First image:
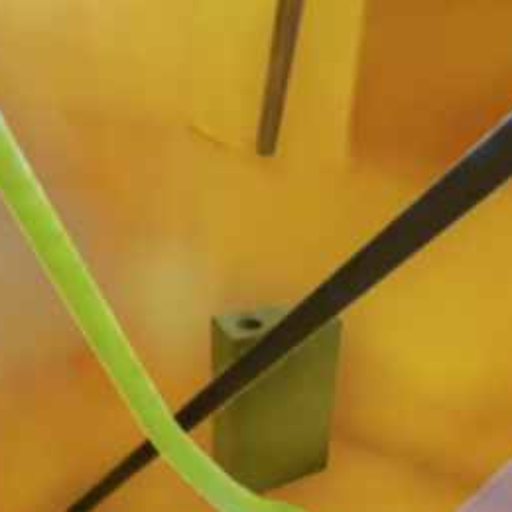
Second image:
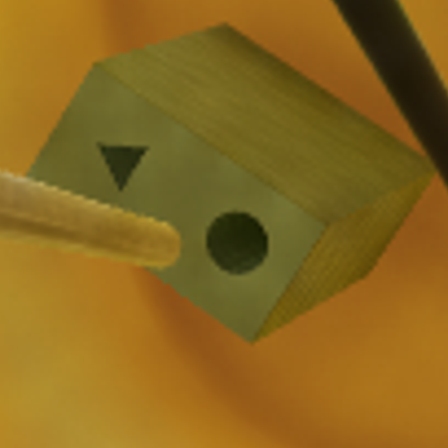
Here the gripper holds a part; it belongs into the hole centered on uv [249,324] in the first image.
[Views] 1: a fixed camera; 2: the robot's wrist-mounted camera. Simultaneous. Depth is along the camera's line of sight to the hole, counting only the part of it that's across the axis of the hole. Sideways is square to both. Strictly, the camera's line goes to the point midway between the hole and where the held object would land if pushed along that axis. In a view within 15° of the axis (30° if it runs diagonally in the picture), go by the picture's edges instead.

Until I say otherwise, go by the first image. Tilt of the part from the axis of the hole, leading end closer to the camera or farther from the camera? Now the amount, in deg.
farther, 10°

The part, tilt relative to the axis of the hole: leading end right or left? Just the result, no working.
left

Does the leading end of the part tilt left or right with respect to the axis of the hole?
left

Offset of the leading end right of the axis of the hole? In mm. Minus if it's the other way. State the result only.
1.8

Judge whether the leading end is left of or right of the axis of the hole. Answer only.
right

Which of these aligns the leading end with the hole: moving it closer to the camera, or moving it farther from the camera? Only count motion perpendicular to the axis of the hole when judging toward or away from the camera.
farther

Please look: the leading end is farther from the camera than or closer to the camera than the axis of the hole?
closer
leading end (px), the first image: [263, 157]
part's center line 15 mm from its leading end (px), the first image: [281, 55]
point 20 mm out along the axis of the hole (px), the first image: [251, 227]
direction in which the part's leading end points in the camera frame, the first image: [-0.21, 0.87, 0.45]
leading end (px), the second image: [163, 246]
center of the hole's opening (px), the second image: [237, 242]
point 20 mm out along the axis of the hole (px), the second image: [165, 278]
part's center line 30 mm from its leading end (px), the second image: [59, 220]
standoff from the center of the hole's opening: 32.8 mm
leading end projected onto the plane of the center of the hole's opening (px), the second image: [283, 190]
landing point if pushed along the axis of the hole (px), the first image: [257, 337]
